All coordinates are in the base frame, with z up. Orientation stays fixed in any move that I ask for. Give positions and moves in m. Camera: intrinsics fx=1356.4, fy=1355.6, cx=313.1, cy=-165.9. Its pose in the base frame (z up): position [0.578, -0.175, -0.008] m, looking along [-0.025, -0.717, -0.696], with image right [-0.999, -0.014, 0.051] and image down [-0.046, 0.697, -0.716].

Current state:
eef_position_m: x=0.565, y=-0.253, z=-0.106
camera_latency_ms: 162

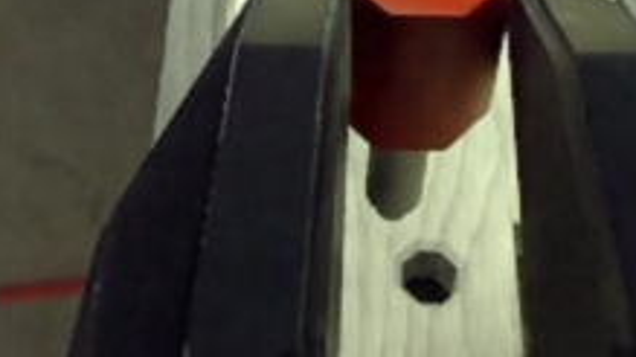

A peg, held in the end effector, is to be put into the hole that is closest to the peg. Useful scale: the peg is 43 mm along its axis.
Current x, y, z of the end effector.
x=0.565, y=-0.253, z=-0.106
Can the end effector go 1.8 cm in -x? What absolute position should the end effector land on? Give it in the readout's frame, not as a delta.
x=0.547, y=-0.253, z=-0.106
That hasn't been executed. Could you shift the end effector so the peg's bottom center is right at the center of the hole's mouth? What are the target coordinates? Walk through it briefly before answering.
Now at x=0.565, y=-0.253, z=-0.106
Move by x=-0.008, y=-0.009, z=-0.030
x: 0.565 - 0.008 = 0.557
y: -0.253 - 0.009 = -0.262
z: -0.106 - 0.030 = -0.136
=> x=0.557, y=-0.262, z=-0.136
